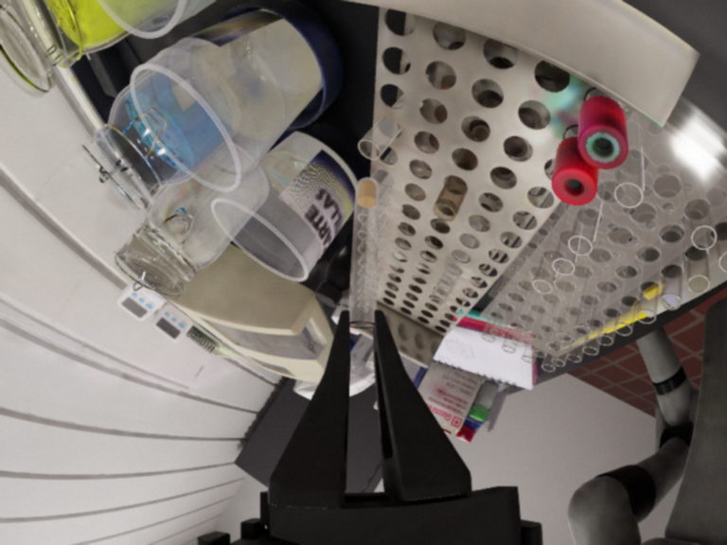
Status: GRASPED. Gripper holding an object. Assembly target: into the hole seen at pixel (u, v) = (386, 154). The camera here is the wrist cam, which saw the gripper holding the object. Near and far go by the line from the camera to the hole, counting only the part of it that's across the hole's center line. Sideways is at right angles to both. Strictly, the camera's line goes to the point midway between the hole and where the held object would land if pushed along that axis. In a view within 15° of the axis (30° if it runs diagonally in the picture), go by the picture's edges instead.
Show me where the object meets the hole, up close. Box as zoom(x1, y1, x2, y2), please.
zoom(270, 120, 430, 280)
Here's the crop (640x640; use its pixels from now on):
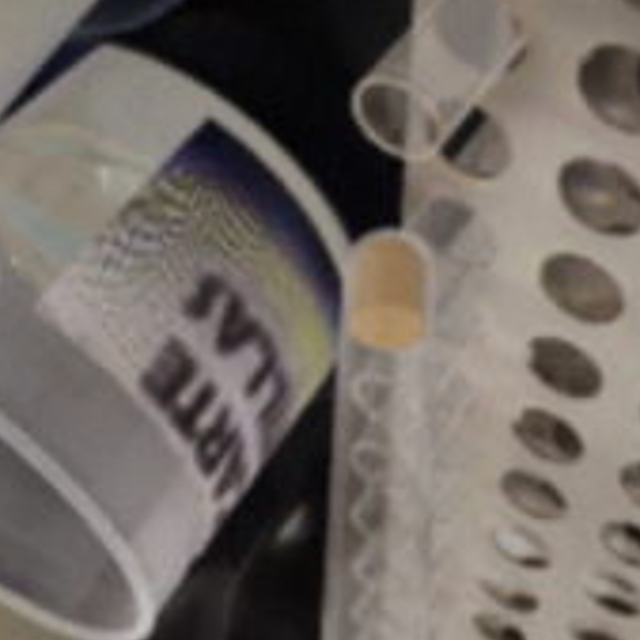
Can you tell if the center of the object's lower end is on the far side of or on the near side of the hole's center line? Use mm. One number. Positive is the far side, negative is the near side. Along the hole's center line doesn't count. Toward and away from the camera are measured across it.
6.9
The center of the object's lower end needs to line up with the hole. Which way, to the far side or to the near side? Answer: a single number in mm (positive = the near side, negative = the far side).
6.9
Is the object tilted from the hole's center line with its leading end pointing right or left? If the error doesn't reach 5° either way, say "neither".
left
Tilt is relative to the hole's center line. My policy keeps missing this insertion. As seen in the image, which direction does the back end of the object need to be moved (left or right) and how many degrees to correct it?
Left, 27 degrees
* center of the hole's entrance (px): (466, 139)
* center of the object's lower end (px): (391, 238)
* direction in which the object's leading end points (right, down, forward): [0.04, -0.92, 0.38]
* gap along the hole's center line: 15.3 mm
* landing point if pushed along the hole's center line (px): (447, 167)
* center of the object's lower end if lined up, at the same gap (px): (409, 211)
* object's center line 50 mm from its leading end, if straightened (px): (167, 533)
